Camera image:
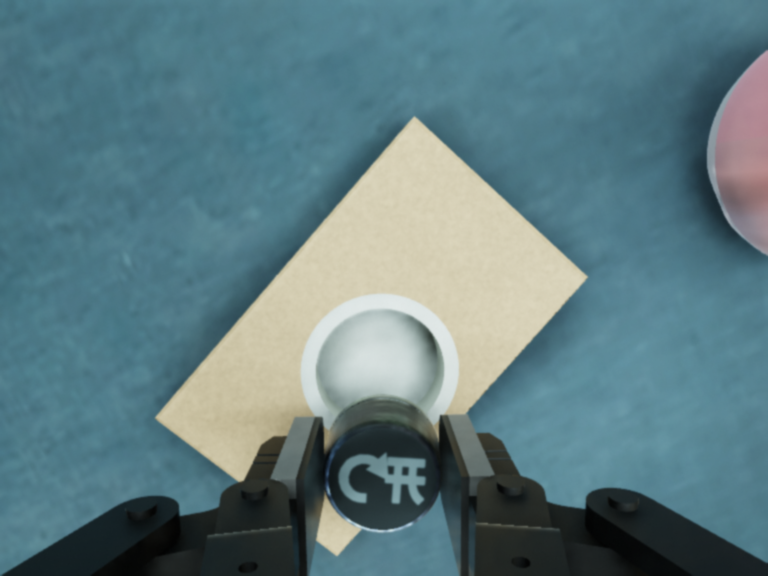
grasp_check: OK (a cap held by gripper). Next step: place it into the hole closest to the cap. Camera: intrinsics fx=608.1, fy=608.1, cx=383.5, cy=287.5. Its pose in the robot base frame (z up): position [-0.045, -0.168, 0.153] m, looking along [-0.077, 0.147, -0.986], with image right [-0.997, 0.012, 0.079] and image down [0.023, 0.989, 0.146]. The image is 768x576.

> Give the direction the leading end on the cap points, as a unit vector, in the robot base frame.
[-0.08, 0.00, -1.00]
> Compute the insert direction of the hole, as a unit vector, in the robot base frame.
[0.00, 0.00, -1.00]
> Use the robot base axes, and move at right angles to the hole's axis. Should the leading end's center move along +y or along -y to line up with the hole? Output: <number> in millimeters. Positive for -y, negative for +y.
+20.5
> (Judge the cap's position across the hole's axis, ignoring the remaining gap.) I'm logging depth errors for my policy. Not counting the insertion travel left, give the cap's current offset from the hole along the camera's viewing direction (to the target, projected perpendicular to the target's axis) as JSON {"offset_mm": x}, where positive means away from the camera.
{"offset_mm": 20.1}
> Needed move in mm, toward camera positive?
20.1 mm
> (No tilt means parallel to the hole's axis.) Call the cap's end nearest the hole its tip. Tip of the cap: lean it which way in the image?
Left
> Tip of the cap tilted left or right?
Right
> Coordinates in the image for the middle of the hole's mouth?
(380, 372)
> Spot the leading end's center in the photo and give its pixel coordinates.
(382, 447)
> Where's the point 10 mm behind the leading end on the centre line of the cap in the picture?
(382, 463)
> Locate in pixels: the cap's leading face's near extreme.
(370, 394)
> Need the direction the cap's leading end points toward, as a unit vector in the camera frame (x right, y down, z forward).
[0.00, -0.15, 0.99]
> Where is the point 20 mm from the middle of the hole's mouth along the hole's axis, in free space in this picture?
(386, 395)
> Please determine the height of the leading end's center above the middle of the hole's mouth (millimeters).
2.9 mm
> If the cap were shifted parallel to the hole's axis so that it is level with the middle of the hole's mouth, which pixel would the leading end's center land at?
(381, 443)
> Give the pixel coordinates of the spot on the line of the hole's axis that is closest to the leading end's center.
(381, 375)
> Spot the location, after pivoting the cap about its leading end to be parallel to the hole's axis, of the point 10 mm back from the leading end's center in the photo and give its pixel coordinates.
(385, 463)
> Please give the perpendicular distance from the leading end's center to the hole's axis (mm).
20.5 mm
